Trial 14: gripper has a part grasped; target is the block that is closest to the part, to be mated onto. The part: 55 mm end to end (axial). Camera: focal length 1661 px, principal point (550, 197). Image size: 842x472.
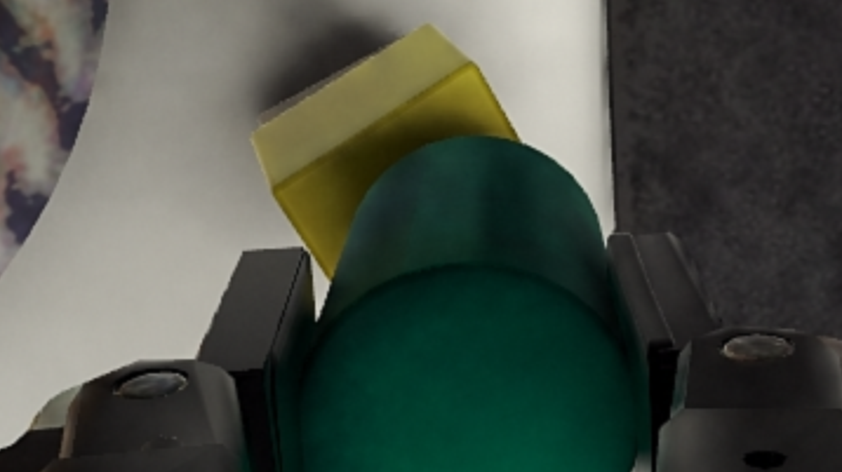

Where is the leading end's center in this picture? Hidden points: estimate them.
(475, 258)

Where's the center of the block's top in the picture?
(431, 220)

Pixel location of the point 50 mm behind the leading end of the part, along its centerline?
(475, 419)

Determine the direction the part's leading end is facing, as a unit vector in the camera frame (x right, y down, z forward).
[-0.04, -0.25, 0.97]

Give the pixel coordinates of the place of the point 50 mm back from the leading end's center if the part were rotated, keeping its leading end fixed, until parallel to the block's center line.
(612, 417)

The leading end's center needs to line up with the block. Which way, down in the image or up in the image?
up

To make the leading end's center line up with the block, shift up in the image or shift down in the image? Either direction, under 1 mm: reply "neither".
up

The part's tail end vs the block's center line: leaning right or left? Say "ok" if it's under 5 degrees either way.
left

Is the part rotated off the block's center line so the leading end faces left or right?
right
